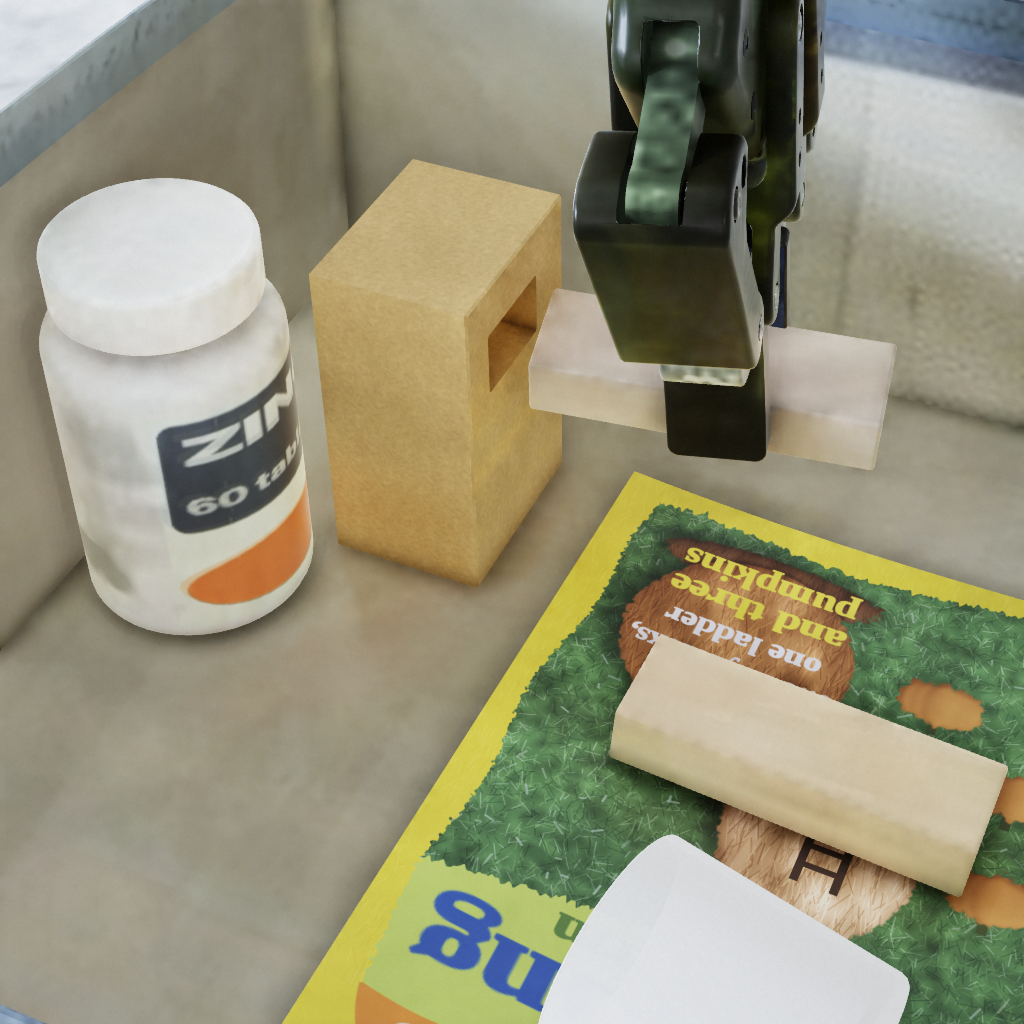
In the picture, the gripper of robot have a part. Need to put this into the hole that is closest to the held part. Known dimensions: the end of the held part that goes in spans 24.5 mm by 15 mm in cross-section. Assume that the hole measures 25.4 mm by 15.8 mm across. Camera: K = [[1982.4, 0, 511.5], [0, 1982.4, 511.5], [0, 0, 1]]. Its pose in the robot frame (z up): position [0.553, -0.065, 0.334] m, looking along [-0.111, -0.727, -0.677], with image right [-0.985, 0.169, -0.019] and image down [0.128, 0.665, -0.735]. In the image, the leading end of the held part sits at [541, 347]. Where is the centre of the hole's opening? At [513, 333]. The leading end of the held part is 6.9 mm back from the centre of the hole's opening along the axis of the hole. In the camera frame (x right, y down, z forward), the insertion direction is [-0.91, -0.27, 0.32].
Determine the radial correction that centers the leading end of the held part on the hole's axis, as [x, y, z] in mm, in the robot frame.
[0.0, 0.0, 1.8]
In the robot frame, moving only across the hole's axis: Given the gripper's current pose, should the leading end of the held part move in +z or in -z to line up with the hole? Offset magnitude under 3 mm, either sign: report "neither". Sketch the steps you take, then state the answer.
Move down in the image ≈ -1.4 mm, along [0.37, 0.53, -0.76]
Move away from the camera ≈ -1.2 mm, along [-0.43, -0.63, -0.65]
z: -1.4 × -0.76 + -1.2 × -0.65 = 1.8 mm
=> neither
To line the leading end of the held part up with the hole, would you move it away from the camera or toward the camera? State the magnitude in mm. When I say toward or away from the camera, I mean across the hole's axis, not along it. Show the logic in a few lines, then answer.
Leading end at [541, 347], hole at [513, 333]
Gap along the axis ≈ 6.9 mm
Pushed straight in, it lands at [513, 340]
Its miss has a component of 1.8 px away from the camera
Scale that way ≈ 1.54 px/mm
Offset = 1.8 / 1.54 = 1.2 mm
=> toward, 1.2 mm
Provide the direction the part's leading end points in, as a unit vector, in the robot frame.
[0.91, -0.41, 0.04]
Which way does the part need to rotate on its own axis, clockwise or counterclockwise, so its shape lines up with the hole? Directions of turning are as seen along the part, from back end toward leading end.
clockwise
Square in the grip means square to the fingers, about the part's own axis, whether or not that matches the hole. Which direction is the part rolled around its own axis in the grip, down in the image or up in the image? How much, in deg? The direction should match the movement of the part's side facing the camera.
down, 9°
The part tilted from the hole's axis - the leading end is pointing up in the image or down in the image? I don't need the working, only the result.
down
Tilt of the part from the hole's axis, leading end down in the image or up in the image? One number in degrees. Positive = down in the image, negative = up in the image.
+5
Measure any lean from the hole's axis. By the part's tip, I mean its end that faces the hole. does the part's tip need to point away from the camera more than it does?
yes
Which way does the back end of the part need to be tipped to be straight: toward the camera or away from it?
The back end needs to be tipped toward the camera.
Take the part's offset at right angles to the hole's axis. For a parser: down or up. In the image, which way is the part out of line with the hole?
down
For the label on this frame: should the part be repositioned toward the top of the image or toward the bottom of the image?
Top
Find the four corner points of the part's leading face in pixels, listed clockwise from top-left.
[554, 286], [554, 331], [528, 409], [527, 365]
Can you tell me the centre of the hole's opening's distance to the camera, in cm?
44.6 cm
